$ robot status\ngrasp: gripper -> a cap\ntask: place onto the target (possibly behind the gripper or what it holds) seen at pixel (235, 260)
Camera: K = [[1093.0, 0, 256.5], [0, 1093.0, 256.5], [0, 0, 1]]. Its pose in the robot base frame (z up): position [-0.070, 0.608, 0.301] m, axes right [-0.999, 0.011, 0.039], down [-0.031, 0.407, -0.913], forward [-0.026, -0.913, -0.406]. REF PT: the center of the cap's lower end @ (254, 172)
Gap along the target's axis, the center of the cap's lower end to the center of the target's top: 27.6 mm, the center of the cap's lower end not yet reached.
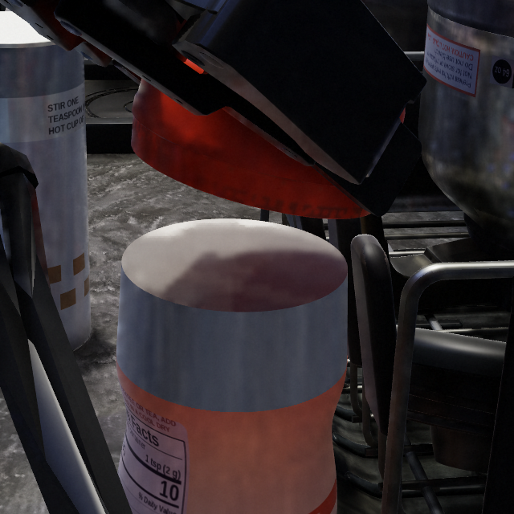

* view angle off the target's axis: 66°
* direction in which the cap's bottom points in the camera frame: [-0.25, 0.92, 0.31]
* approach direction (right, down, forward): [-0.04, 0.91, 0.41]
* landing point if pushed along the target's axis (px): (251, 261)
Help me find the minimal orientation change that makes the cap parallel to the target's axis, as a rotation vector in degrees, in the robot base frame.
[-5, 12, 0]
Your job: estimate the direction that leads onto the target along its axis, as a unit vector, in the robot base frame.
[0.00, 0.00, -1.00]
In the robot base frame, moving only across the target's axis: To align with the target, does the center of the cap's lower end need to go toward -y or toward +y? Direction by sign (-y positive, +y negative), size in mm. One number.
0
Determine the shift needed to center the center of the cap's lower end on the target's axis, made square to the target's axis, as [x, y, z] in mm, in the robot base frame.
[4.7, -0.2, 0.0]
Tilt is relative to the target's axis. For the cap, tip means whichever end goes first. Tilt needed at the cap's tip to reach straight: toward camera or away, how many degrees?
Away, 5°
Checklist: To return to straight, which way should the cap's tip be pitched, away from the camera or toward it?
The tip should be pitched 5° away from the camera.
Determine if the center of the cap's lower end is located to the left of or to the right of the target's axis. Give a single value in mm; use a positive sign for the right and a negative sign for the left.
+5
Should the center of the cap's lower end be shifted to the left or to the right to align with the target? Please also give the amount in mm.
left, 5 mm
